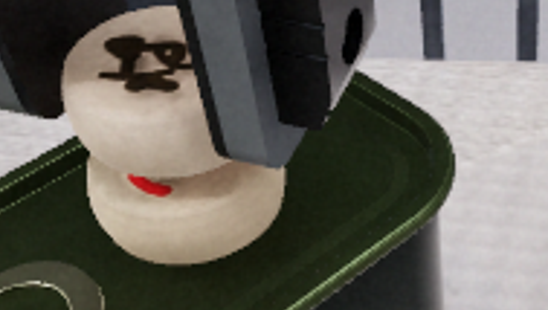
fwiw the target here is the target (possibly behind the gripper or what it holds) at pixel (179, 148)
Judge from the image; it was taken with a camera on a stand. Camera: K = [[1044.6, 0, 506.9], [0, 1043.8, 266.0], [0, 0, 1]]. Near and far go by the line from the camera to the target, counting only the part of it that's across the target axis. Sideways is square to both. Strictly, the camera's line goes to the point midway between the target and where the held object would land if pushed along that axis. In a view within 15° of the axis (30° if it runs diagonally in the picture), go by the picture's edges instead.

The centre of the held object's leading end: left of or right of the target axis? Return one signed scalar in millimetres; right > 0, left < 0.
0.9

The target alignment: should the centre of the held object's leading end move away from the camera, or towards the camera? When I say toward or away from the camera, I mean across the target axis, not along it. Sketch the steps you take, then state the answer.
Bottom at [178, 121], target at [179, 148]
Gap along the axis ≈ 2.7 mm
Pushed straight on, it lands at [183, 137]
Its miss has a component of 9.7 px away from the camera
Scale that way ≈ 4.95 px/mm
Offset = 9.7 / 4.95 = 2.0 mm
=> Towards

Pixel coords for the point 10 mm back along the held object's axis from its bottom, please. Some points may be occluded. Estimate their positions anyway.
[162, 55]

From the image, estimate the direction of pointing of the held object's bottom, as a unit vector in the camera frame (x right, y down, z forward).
[-0.03, 0.68, 0.73]

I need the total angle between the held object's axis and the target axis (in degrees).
2
